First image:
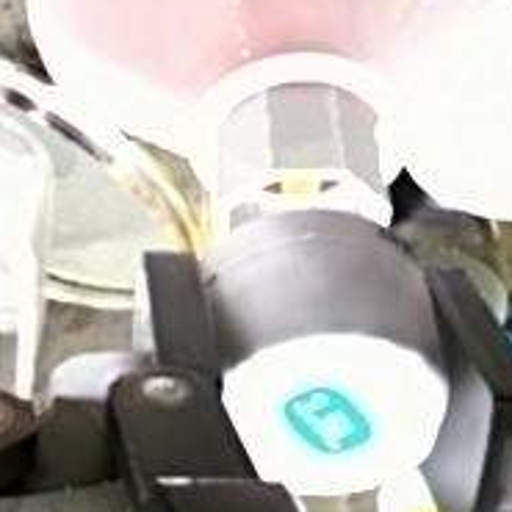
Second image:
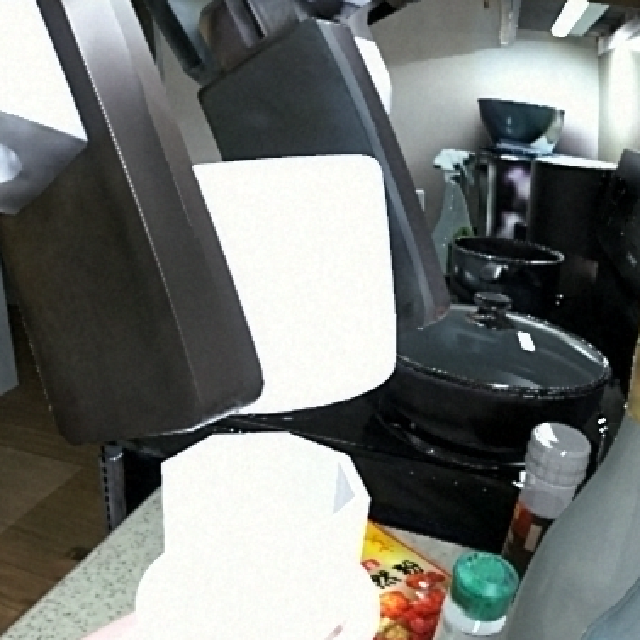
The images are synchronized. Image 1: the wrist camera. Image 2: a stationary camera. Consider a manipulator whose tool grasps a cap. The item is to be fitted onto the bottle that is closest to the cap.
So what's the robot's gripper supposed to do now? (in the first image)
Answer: Swing the cap's rear end 3 degrees to the left and 5 degrees further from the camera, pivoting on its leading end. Shift the cap 1.8 mm further from the camera. Then slide it straight on.
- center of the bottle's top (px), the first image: (299, 231)
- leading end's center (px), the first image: (305, 296)
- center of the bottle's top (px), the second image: (262, 480)
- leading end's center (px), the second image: (250, 366)
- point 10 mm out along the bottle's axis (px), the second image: (265, 402)
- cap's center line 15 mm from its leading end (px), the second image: (240, 229)
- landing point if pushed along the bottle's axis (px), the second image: (248, 476)
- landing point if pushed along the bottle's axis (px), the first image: (297, 222)
